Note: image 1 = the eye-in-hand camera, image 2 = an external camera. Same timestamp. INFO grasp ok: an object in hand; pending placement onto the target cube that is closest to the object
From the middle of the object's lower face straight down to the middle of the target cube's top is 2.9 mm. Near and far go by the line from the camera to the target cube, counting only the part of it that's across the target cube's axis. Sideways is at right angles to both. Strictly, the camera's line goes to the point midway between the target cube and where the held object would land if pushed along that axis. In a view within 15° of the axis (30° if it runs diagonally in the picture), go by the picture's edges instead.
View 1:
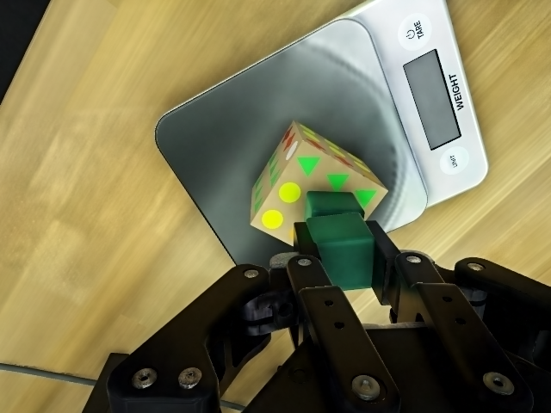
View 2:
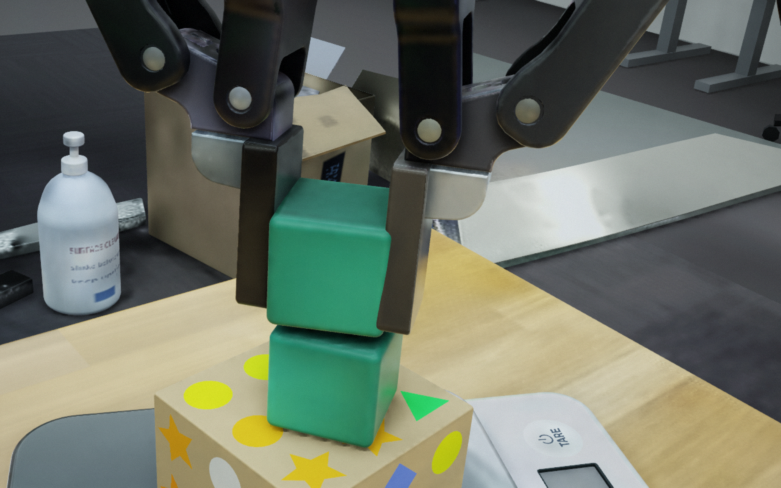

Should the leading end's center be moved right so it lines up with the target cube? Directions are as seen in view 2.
yes
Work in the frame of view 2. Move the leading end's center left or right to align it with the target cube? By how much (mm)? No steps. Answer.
right, 1.9 mm
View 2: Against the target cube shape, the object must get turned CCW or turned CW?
CW
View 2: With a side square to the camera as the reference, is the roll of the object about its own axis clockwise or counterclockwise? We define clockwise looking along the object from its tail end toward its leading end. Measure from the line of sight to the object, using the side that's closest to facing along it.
clockwise
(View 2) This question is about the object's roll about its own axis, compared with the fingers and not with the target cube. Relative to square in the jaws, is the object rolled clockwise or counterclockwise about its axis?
counterclockwise
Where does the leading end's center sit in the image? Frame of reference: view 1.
(333, 237)
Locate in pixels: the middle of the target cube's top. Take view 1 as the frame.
(336, 234)
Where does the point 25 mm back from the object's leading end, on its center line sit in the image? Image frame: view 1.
(344, 266)
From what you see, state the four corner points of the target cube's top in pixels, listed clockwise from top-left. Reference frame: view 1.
(312, 209), (365, 211), (358, 257), (308, 255)
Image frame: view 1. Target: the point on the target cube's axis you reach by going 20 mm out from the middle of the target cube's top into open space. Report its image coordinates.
(345, 256)
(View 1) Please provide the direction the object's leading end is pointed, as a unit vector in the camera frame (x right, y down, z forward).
[-0.03, -0.40, 0.91]
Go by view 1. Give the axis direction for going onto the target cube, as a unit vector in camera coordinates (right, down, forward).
[-0.04, -0.41, 0.91]
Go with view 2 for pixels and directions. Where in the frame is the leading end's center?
(332, 305)
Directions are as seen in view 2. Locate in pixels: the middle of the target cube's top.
(340, 317)
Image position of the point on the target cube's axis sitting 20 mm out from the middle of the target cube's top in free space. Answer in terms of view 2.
(346, 238)
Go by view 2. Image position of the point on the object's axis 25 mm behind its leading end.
(339, 204)
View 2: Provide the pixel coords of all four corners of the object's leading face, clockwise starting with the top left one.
(288, 272), (394, 286), (382, 341), (264, 326)
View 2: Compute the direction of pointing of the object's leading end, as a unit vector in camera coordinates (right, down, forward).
[-0.09, 0.90, 0.43]
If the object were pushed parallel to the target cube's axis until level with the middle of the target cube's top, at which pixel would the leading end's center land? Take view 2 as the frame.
(332, 316)
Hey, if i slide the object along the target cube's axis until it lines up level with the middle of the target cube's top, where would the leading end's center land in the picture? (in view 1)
(332, 234)
